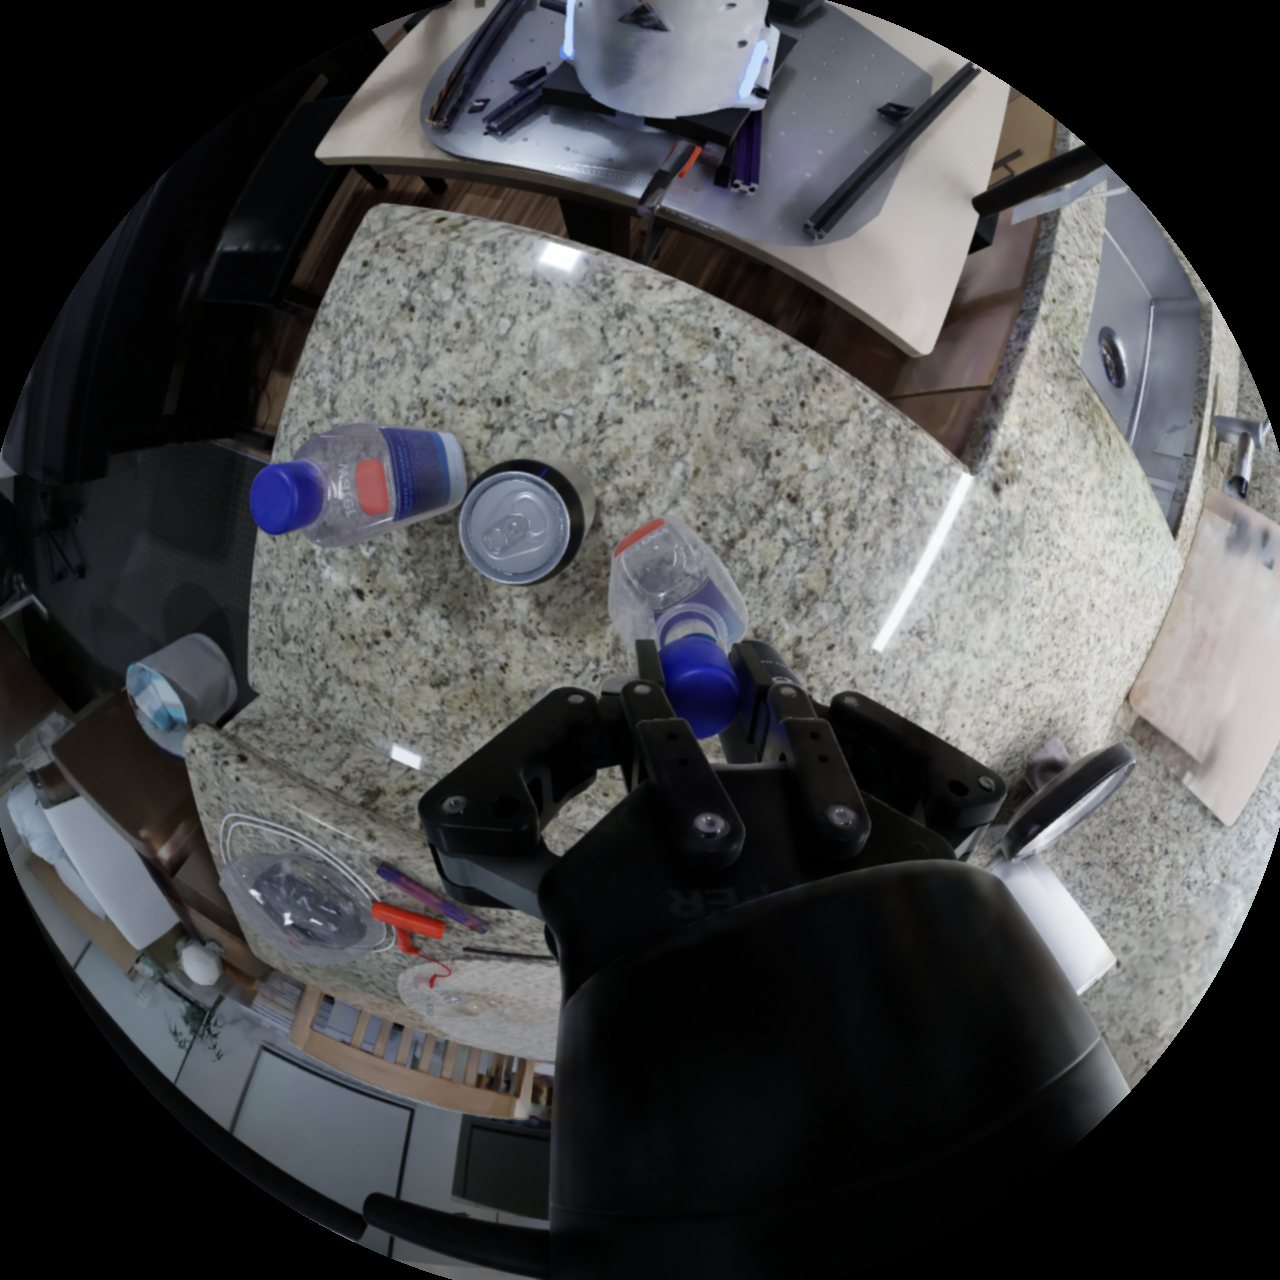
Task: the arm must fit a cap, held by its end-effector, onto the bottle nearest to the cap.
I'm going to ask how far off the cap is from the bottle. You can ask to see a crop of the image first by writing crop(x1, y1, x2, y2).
crop(610, 600, 750, 740)
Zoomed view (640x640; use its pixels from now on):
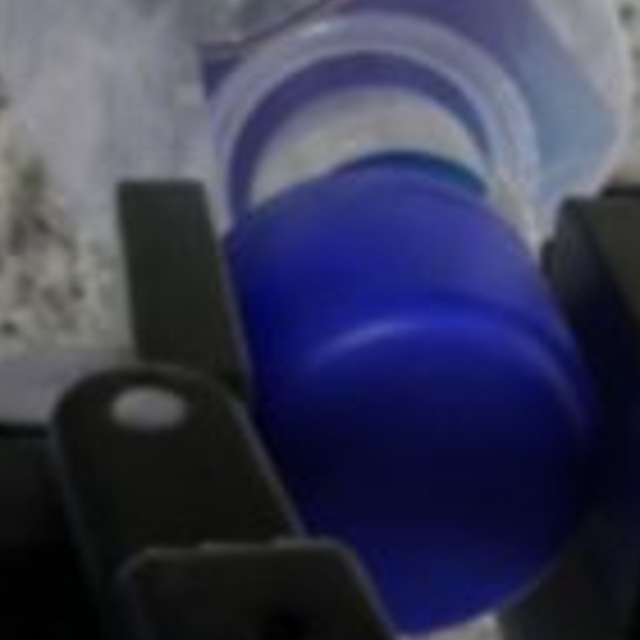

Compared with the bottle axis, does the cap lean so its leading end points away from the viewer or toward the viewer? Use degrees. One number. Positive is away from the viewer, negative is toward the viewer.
-2

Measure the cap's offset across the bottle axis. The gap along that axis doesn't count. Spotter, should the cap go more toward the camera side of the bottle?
Yes

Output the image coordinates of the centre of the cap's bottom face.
(364, 336)

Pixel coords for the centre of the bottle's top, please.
(394, 270)

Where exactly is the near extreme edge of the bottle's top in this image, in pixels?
(350, 137)

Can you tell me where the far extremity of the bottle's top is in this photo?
(434, 395)

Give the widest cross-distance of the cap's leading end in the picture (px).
372 px

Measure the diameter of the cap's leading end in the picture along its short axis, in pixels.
320 px

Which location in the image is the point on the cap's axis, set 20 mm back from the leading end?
(406, 465)

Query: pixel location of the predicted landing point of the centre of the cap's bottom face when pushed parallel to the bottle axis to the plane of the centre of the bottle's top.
(354, 304)

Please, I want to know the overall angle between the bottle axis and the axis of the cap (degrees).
2°
